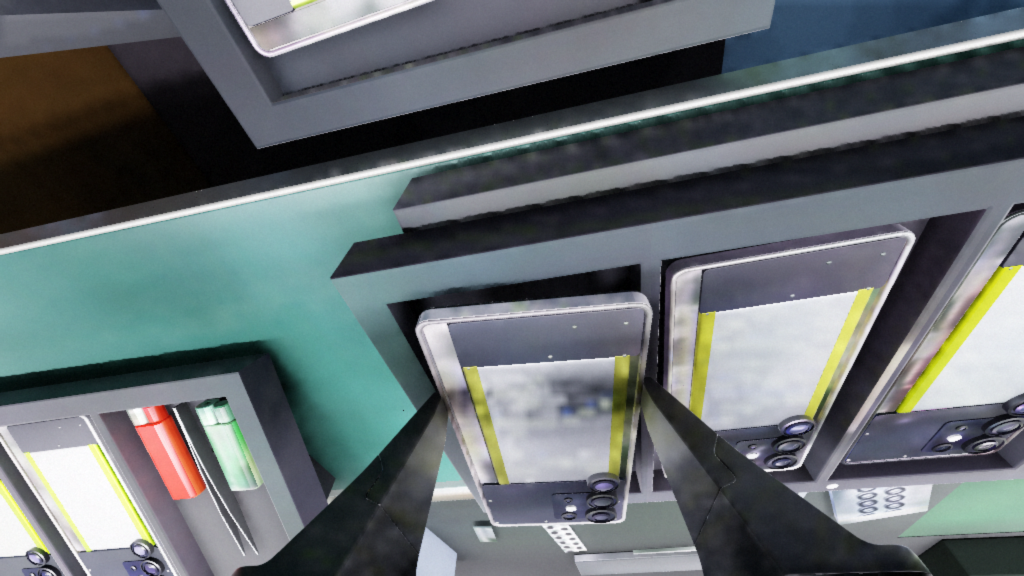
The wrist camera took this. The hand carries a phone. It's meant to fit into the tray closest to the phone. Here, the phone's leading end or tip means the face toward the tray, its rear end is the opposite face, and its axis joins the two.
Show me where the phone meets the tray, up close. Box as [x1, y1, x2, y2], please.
[300, 120, 740, 560]
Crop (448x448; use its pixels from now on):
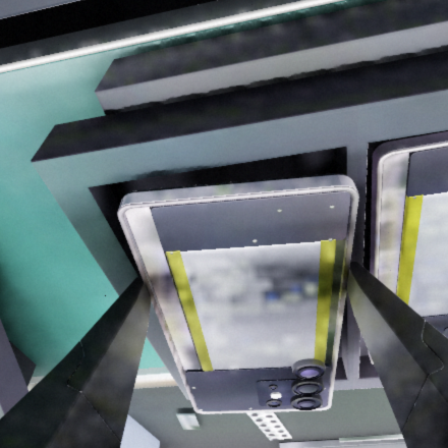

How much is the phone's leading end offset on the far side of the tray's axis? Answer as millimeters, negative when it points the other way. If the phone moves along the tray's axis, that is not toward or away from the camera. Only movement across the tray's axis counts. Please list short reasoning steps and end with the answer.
Leading end at [251, 323], tray at [250, 308]
Gap along the axis ≈ 9.7 mm
Pushed straight in, it lands at [250, 304]
Its miss has a component of 4.3 px nearer to the camera
Scale that way ≈ 1.15 px/mm
Offset = 4.3 / 1.15 = 3.7 mm
So: -3.7

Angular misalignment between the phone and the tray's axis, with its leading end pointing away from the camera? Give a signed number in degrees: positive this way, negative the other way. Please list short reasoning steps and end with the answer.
Leading end at [251, 323]
10 mm back along its center line: [252, 344]
If it were straight, that would be at [252, 344]
The difference has a component of 0.3 px nearer to the camera
At about 1.12 px/mm, that's 0.3 / 1.12 = 0.3 mm
Its rear end leans asin(0.3 / 10) = 2° that way, so its leading end points further from the camera
So: 2

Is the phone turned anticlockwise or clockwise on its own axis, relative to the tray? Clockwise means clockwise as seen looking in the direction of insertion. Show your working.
Across its leading end, its midline runs from [169, 327] to [336, 318]
Matched to the tray, that would run from [171, 331] to [336, 314]
So it's rolled about 5° clockwise
So: Clockwise

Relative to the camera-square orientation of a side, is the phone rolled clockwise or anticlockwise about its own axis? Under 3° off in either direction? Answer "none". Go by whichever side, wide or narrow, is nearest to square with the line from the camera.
none

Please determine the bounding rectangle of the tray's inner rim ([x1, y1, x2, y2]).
[86, 145, 348, 389]

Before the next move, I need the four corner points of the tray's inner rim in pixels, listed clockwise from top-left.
[86, 187], [348, 145], [348, 380], [202, 389]

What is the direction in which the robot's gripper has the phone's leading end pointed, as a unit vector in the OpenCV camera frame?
[0.02, -0.60, 0.80]
